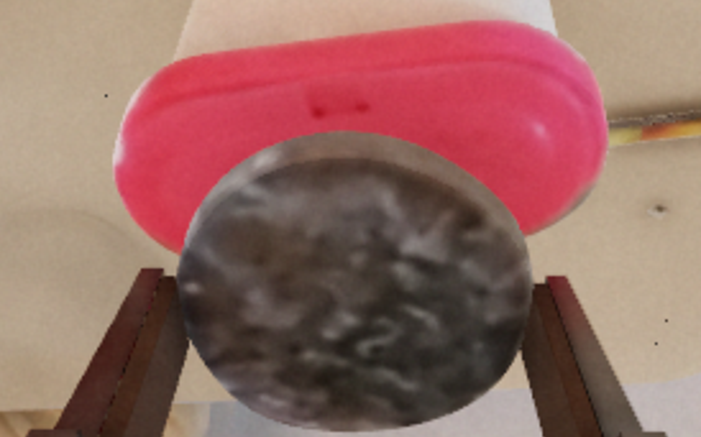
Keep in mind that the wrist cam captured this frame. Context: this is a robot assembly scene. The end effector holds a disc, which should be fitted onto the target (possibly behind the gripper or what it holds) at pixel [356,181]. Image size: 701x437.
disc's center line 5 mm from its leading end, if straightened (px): (353, 310)
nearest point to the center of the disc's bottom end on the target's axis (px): (351, 290)
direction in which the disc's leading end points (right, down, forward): [-0.04, -0.71, 0.71]
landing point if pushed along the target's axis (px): (358, 180)

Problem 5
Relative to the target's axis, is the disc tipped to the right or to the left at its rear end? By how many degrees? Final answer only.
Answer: right, 0.6 degrees
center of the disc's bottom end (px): (353, 289)

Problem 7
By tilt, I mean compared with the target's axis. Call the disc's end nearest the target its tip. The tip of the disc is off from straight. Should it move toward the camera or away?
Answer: toward

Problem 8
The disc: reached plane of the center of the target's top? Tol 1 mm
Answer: no
